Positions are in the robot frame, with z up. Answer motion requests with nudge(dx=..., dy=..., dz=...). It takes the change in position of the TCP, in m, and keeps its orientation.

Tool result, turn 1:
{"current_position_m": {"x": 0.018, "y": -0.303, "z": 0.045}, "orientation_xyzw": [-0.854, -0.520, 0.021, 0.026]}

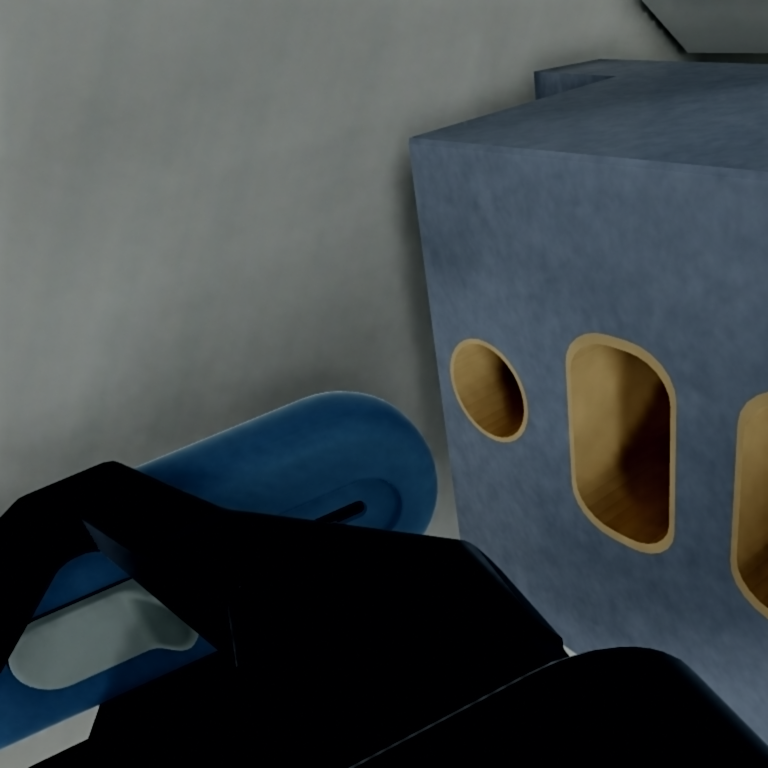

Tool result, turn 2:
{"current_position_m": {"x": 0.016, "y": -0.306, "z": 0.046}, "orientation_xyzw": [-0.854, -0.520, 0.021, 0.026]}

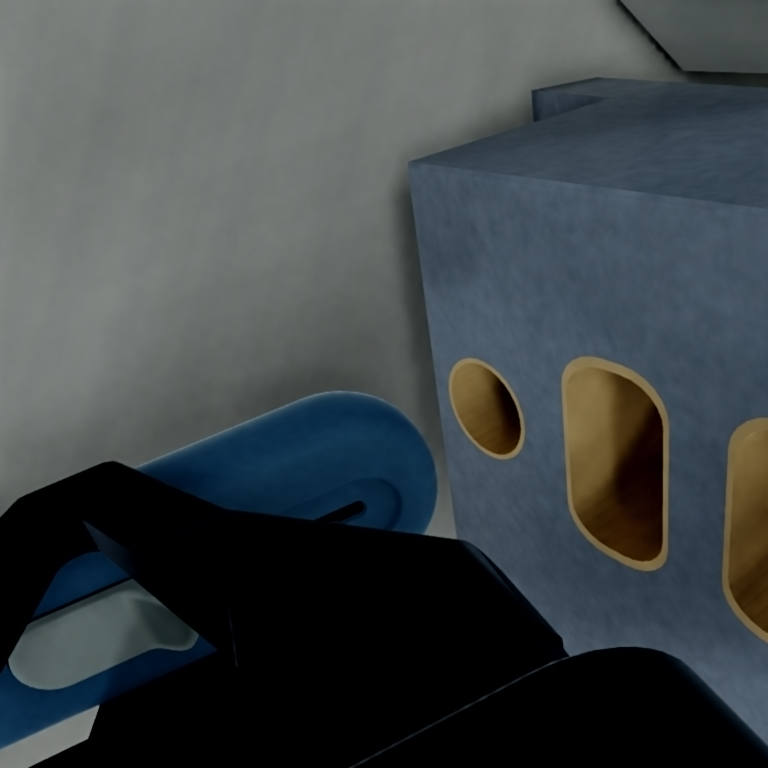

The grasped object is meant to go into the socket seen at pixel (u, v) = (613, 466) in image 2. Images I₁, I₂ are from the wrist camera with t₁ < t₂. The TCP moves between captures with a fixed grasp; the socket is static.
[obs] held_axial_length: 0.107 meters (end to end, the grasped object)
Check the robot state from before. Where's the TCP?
{"x": 0.016, "y": -0.306, "z": 0.046}

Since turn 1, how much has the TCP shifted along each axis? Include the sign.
{"x": -0.002, "y": -0.003, "z": 0.001}

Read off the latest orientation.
[-0.854, -0.520, 0.021, 0.026]

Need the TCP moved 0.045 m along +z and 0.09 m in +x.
nudge(dx=0.090, dy=0.000, dz=0.045)
